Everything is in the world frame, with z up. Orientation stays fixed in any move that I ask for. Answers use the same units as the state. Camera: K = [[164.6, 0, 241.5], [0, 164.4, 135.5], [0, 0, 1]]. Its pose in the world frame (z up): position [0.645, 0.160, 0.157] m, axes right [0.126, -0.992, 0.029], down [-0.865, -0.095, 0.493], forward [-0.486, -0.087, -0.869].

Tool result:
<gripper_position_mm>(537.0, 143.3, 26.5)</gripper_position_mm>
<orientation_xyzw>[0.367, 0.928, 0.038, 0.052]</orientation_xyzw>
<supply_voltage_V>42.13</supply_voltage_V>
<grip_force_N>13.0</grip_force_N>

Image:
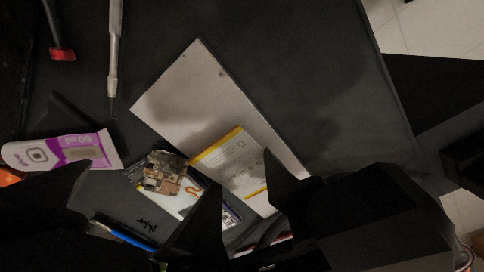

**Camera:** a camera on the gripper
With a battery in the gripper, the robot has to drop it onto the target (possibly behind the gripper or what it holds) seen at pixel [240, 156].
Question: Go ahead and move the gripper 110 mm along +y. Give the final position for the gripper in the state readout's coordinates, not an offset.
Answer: (537.0, 253.3, 26.5)
